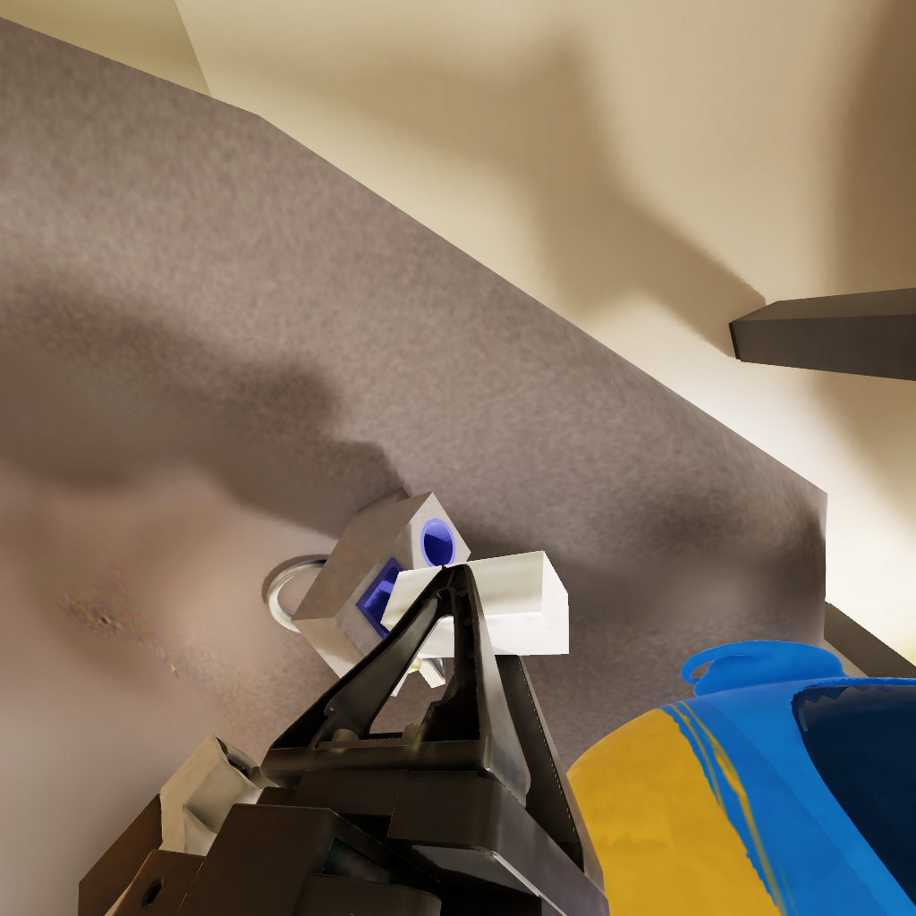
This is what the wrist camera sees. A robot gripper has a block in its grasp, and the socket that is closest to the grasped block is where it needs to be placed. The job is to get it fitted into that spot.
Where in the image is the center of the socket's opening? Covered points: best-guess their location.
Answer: x=398, y=608
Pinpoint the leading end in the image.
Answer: x=409, y=613
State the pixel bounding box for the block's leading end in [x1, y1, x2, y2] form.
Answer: [380, 569, 433, 658]
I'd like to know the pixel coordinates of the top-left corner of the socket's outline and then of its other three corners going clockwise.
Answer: x=393, y=564, x=427, y=611, x=403, y=655, x=363, y=605
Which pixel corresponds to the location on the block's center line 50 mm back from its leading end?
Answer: x=516, y=607
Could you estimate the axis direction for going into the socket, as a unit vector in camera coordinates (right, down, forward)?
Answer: [-0.78, 0.28, 0.56]
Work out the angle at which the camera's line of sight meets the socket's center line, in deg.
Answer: 42.9°
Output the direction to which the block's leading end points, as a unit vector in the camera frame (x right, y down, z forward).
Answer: [-0.87, 0.23, 0.44]
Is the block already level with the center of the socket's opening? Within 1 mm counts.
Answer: no
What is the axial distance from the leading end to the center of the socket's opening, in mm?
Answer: 12.3 mm
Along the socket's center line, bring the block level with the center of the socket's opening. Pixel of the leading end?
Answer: x=390, y=614
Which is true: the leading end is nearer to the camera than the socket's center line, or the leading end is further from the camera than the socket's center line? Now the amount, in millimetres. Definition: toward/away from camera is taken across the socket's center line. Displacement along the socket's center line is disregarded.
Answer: nearer, 4.8 mm
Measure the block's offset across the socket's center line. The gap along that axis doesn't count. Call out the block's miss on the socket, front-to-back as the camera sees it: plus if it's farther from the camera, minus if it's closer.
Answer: -4.8 mm
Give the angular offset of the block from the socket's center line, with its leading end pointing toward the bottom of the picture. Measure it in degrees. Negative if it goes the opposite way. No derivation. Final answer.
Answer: -0.5
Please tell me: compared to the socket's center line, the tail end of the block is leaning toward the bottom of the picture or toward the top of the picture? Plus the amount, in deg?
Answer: down, 0.5°
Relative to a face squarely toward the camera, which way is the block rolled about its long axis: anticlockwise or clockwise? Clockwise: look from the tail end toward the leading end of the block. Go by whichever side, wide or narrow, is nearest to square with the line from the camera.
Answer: clockwise
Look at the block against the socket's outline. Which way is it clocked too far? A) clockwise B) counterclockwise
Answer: B
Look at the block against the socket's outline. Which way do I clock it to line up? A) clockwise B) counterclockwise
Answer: A
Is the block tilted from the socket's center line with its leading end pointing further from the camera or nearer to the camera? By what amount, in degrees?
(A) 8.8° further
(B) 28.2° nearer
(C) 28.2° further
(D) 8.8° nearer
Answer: D
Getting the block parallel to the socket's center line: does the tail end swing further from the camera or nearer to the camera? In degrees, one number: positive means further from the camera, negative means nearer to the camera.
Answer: -8.8
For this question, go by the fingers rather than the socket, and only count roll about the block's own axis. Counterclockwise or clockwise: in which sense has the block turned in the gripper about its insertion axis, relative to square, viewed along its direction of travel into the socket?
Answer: Counterclockwise
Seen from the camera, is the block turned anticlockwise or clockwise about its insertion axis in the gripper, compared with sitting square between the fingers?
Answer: Anticlockwise
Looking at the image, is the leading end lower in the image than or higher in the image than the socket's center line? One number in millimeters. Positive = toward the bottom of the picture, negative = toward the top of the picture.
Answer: 2.4
